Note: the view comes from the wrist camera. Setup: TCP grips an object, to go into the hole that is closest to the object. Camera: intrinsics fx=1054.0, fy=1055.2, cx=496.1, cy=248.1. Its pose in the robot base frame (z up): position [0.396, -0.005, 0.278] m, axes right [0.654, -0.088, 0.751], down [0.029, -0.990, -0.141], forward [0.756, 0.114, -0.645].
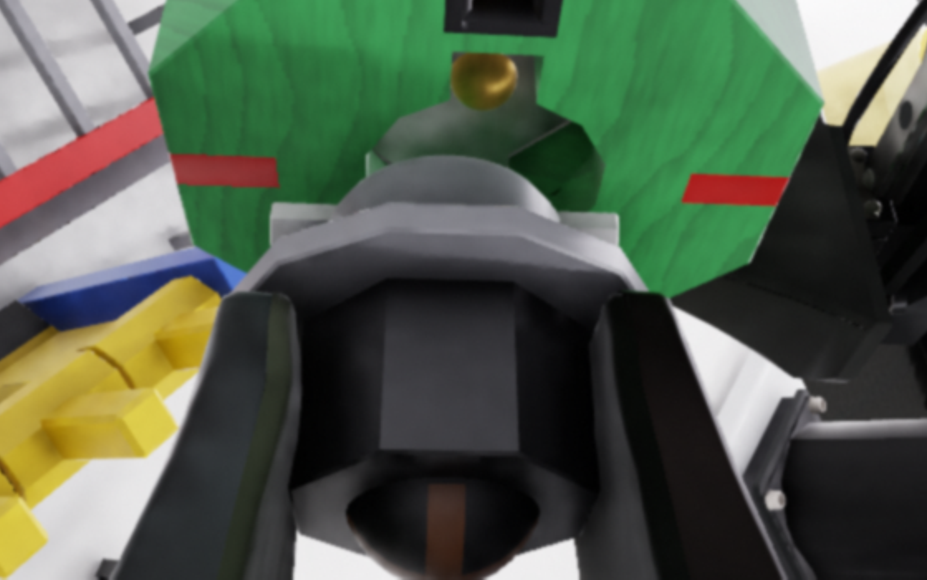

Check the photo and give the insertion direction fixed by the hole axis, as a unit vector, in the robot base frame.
[0.41, 0.87, -0.28]
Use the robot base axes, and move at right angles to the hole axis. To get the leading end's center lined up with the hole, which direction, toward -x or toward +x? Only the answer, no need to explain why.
+x
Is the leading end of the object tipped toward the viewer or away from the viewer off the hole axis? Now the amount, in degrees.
Toward, 1 degree
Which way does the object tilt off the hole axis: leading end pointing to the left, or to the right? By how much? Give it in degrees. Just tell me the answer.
0 degrees
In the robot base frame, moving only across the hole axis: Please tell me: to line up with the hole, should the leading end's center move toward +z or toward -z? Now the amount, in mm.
+z, 3 mm
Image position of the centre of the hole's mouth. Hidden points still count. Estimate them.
(485, 179)
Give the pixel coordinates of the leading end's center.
(445, 218)
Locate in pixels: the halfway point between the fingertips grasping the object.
(442, 351)
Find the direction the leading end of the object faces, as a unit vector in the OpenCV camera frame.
[-0.02, -0.82, 0.57]
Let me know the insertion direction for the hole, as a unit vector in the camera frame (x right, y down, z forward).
[-0.02, -0.81, 0.59]
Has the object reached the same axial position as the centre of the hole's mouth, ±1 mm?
No
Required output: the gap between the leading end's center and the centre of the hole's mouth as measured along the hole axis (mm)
5 mm
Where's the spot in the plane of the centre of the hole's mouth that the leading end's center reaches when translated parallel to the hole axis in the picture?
(446, 179)
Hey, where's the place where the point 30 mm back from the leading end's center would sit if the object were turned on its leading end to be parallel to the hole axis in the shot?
(441, 490)
